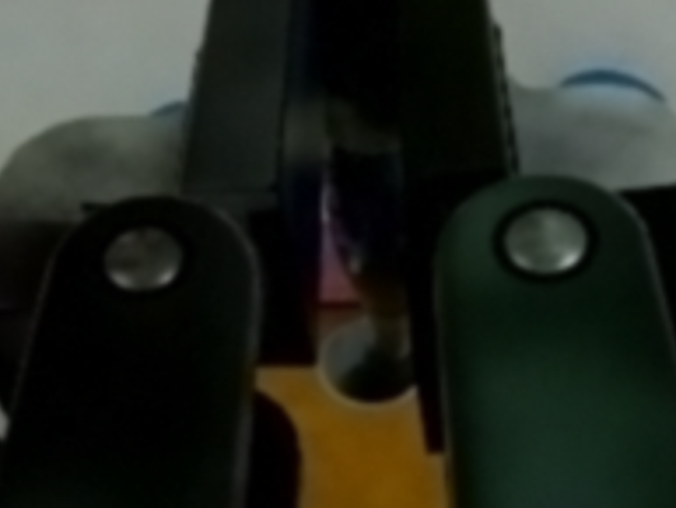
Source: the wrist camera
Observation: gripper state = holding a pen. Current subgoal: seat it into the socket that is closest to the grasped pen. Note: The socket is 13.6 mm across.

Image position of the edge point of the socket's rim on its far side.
(369, 321)
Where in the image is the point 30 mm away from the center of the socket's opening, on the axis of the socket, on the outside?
(356, 229)
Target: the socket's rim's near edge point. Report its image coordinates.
(378, 403)
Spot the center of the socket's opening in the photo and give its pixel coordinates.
(373, 361)
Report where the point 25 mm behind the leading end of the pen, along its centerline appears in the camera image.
(387, 252)
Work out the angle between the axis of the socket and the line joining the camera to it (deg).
32
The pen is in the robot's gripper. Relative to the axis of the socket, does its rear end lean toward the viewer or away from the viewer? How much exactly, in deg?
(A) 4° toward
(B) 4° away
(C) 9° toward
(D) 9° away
A
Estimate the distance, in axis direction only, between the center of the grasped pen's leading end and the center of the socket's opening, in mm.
5
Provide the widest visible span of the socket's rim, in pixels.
102
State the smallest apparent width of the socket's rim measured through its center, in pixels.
81
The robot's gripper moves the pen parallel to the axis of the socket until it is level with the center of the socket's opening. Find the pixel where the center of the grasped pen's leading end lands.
(399, 368)
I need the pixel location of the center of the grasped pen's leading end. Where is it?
(397, 351)
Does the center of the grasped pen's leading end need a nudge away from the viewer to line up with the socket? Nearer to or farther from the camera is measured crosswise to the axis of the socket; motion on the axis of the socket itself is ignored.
yes
